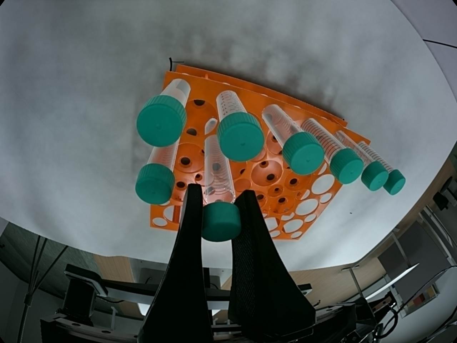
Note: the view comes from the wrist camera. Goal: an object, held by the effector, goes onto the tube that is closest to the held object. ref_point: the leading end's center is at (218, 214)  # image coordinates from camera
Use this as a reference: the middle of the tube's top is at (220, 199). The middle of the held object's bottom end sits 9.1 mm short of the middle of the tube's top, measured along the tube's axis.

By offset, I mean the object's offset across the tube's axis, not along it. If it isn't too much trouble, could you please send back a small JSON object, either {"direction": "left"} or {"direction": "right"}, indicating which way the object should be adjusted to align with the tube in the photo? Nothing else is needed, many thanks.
{"direction": "right"}

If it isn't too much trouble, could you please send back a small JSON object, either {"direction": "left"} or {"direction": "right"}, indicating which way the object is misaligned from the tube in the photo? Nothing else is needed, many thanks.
{"direction": "left"}

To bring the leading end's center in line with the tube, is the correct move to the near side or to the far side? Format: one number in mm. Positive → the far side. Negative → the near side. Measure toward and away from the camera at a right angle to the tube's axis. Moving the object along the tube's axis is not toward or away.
-1.7

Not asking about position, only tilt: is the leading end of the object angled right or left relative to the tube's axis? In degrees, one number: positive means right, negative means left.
-2

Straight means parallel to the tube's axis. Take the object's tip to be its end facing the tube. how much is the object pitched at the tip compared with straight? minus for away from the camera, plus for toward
+6°

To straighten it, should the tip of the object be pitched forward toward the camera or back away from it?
The tip should be pitched back away from the camera.
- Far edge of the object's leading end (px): (219, 225)
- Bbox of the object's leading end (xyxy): [197, 201, 239, 225]
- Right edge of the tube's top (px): (235, 197)
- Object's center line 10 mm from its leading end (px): (220, 231)
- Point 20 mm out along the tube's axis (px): (223, 229)
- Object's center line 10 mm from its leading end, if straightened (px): (219, 230)
